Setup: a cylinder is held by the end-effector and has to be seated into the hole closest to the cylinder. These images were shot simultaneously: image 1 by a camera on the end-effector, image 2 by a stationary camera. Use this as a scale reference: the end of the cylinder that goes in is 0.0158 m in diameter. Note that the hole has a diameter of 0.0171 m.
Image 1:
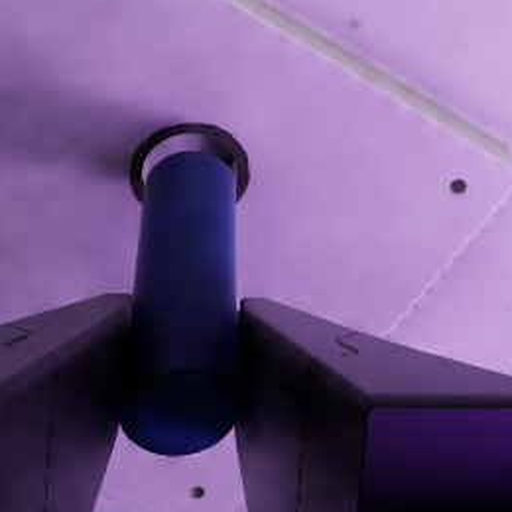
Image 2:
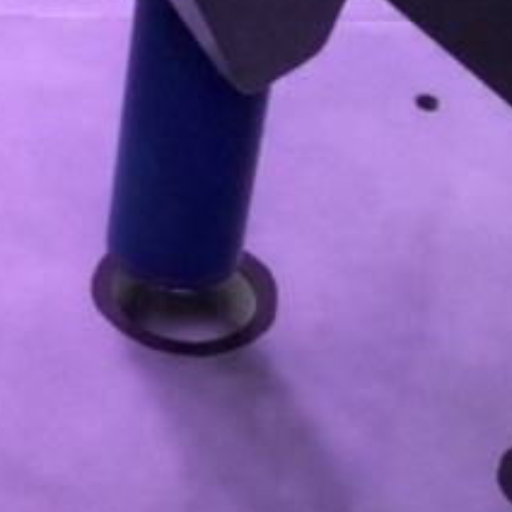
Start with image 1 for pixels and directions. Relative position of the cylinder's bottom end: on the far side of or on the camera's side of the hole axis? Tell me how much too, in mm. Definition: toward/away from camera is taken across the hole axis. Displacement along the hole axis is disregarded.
2.6 mm to the camera's side

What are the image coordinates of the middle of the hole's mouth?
[189, 173]

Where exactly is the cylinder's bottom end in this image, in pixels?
[190, 186]

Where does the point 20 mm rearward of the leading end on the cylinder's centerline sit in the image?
[186, 265]

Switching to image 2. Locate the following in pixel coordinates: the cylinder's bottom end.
[173, 248]

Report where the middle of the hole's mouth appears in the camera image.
[185, 292]

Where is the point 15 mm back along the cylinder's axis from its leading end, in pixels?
[189, 144]

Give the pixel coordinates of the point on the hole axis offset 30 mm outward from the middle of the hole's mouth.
[216, 86]

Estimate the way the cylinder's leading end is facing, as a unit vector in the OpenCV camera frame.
[-0.15, 0.70, 0.70]

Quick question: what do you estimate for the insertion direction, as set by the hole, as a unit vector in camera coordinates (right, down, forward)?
[-0.14, 0.69, 0.71]

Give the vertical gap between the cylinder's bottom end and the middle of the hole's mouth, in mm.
7.7

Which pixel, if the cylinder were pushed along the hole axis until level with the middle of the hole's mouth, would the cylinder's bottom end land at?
[166, 298]

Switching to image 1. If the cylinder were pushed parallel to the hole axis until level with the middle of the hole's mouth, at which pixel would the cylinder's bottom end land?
[191, 161]

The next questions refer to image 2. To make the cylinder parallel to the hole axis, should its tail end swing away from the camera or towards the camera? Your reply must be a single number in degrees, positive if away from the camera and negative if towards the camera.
-1
